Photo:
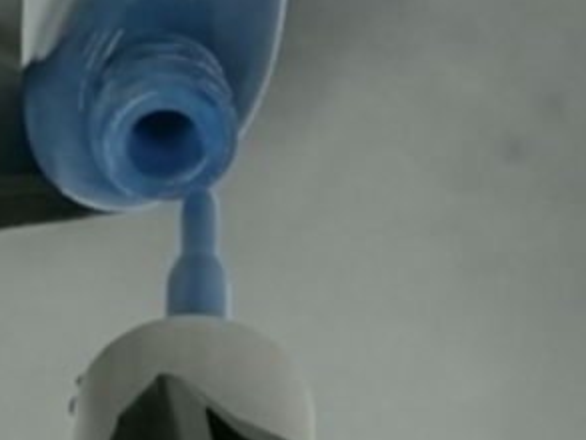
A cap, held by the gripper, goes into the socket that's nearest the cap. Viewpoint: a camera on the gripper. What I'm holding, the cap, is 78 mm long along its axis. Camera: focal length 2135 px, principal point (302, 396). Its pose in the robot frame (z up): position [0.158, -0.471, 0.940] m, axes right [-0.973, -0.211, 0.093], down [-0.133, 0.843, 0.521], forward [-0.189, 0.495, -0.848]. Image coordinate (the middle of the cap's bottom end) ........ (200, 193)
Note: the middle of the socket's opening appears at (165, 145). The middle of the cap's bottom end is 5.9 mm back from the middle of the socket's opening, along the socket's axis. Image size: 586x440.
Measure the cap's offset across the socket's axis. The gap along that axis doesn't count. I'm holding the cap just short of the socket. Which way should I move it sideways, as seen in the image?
Left.
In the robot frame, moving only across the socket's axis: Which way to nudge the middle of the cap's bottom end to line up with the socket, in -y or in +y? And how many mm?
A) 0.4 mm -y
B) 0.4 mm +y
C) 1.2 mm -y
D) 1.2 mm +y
C
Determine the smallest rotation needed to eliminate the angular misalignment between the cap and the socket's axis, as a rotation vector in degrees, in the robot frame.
[1, -4, 0]
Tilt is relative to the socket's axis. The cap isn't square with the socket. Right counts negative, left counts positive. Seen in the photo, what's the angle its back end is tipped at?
4°
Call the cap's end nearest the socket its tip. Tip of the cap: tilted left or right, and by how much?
Right by 4°
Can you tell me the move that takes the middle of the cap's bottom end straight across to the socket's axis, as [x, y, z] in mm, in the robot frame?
[2.9, -1.2, 0.0]
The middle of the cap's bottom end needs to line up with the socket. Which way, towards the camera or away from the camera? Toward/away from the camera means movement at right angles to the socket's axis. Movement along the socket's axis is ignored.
Towards
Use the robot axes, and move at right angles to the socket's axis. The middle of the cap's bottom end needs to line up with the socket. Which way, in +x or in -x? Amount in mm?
2.9 mm +x
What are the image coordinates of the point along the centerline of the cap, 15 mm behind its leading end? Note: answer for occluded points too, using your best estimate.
(197, 281)
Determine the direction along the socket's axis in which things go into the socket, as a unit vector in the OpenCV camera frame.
[-0.09, -0.52, 0.85]
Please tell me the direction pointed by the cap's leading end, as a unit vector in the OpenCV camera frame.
[-0.03, -0.53, 0.85]
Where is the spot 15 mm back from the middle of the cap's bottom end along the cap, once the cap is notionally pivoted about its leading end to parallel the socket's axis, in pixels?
(210, 279)
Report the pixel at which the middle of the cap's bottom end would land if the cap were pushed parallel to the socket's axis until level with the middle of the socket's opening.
(196, 163)
